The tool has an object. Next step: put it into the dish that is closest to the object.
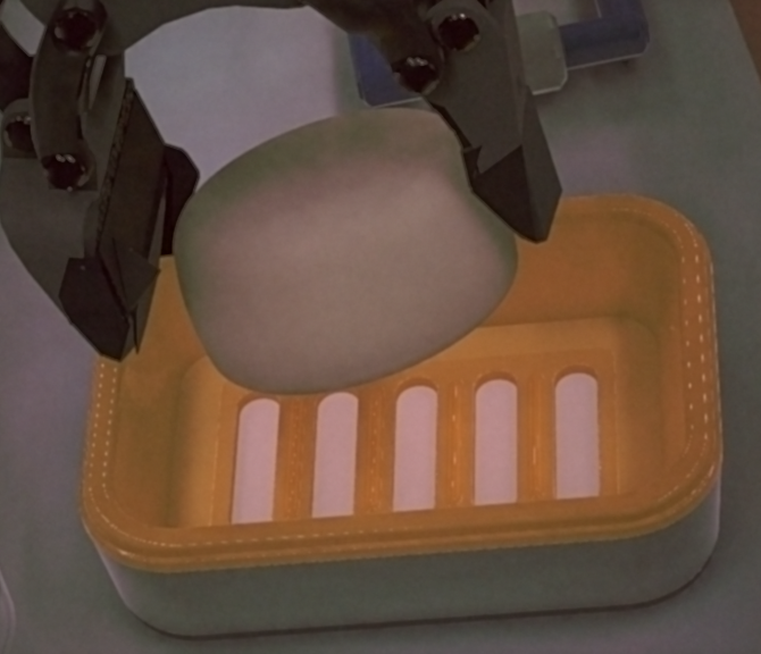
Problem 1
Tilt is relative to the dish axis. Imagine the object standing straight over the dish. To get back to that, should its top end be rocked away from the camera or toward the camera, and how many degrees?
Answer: Toward the camera, 19 degrees.
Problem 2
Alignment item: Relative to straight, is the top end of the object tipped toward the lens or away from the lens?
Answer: The top end is tipped 19° away from the lens.
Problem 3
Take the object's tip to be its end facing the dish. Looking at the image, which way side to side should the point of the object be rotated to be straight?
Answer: Left
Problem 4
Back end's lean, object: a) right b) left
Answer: b
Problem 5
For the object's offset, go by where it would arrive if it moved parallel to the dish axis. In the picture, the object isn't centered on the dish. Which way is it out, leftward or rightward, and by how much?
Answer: Leftward, 3.8 mm
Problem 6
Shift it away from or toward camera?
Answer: Away
